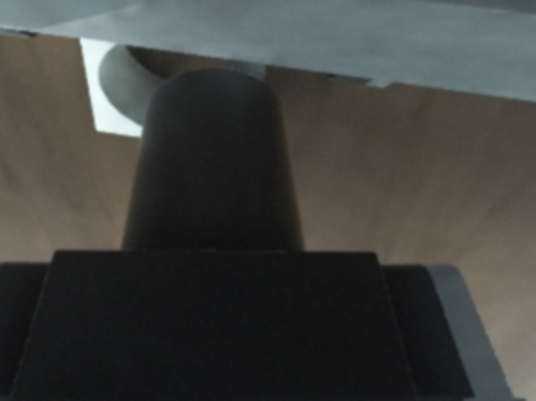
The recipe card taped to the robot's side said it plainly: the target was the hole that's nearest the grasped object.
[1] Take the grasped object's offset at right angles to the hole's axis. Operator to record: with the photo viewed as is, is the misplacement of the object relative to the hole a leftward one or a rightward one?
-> Rightward
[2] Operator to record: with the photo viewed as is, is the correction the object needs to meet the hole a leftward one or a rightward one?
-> Leftward
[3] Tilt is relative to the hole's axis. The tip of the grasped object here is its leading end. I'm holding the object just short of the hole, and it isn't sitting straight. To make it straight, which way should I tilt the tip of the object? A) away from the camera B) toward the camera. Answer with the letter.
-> B
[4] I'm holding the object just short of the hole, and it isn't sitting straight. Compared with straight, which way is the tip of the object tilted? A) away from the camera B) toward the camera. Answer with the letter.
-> A
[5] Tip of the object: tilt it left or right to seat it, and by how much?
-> Right by 7°
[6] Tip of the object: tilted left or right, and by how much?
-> Left by 7°
